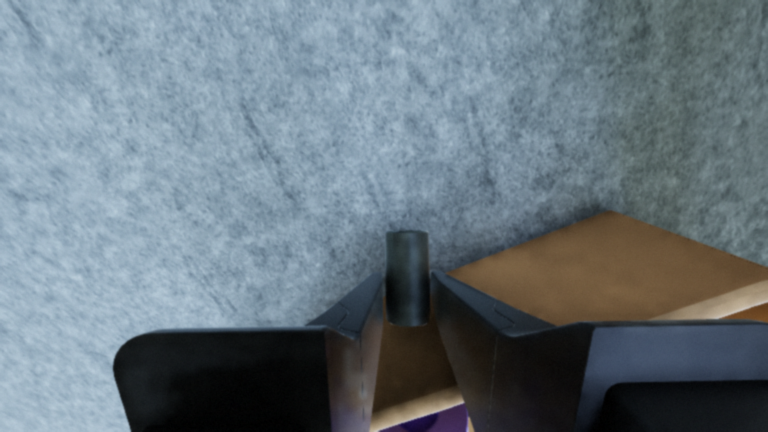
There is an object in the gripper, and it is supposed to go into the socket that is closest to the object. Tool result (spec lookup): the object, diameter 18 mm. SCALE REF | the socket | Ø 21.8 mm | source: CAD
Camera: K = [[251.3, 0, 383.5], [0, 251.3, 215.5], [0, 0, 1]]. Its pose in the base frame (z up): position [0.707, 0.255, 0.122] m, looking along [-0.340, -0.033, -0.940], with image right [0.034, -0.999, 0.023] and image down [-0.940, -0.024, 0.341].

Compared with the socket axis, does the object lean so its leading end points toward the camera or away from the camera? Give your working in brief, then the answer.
If it were straight, the object would be seen about 47° from end-on
It's seen about 70° from end-on
Its rear end leans 70 - 47 = 23° away from the camera, so its leading end points toward the camera
Answer: toward
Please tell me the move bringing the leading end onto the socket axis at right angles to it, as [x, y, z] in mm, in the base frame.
[-0.1, 0.5, -0.3]
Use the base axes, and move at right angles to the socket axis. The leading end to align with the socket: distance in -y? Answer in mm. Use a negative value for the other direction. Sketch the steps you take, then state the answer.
Move right ≈ -0.5 mm, along [0.14, -0.99, 0.04]
Move away from the camera ≈ 0.3 mm, along [0.01, -0.04, -1.00]
y: -0.5 × -0.99 + 0.3 × -0.04 = 0.5 mm
Answer: -0.5
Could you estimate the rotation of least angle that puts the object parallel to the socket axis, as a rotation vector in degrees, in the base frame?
[3, -22, 6]
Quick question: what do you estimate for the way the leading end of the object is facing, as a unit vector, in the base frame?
[-0.93, -0.04, 0.38]
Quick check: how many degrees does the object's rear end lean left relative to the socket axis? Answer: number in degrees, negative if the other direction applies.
-5
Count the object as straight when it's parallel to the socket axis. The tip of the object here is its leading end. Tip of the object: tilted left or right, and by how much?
Left by 5°
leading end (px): (408, 319)
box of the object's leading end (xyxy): [386, 311, 430, 328]
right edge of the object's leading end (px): (430, 319)
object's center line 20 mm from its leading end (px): (407, 269)
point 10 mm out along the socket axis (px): (413, 392)
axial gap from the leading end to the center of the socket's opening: 52.9 mm
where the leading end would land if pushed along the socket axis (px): (416, 407)
